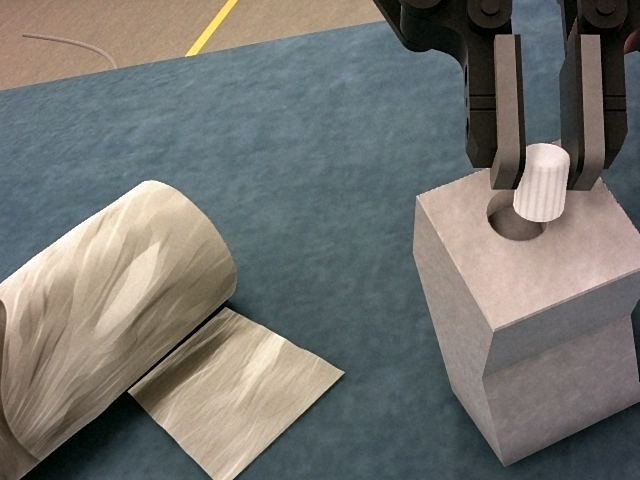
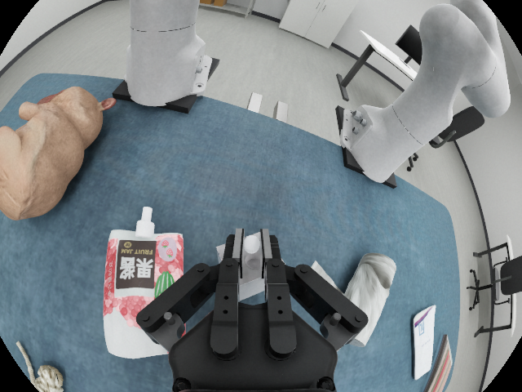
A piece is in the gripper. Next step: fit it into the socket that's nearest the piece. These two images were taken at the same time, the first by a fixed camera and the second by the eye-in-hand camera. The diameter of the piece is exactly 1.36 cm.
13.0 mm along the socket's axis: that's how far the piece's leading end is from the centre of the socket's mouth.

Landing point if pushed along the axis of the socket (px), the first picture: (531, 234)
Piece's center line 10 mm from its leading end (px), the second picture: (251, 244)
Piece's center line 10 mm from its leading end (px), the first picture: (541, 180)
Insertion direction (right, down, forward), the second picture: [-0.05, 0.77, 0.64]

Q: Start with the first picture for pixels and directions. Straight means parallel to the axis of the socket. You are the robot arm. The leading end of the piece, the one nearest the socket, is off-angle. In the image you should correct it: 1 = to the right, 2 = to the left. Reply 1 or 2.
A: 2
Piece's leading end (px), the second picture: (251, 246)
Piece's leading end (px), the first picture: (537, 211)
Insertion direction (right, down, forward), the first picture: [0.06, 0.50, 0.87]
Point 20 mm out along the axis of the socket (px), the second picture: (255, 248)
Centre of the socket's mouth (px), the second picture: (254, 260)
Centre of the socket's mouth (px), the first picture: (518, 214)
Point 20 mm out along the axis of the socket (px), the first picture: (527, 176)

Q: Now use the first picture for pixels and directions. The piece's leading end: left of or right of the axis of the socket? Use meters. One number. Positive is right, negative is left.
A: 0.005

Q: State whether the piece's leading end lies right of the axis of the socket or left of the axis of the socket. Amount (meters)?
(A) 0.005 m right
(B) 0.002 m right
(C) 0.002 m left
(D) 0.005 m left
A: A
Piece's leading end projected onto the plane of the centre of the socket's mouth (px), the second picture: (251, 254)

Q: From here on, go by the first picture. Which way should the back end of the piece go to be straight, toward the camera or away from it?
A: Toward the camera, by 26°.

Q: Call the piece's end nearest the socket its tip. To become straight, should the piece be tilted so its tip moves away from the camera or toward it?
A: It should be tilted so its tip moves away from the camera.
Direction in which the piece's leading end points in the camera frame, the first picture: [0.03, 0.83, 0.55]

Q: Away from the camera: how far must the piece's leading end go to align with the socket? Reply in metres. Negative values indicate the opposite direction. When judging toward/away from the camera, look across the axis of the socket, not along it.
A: 0.006

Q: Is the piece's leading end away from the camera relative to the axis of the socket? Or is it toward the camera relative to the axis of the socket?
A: Toward
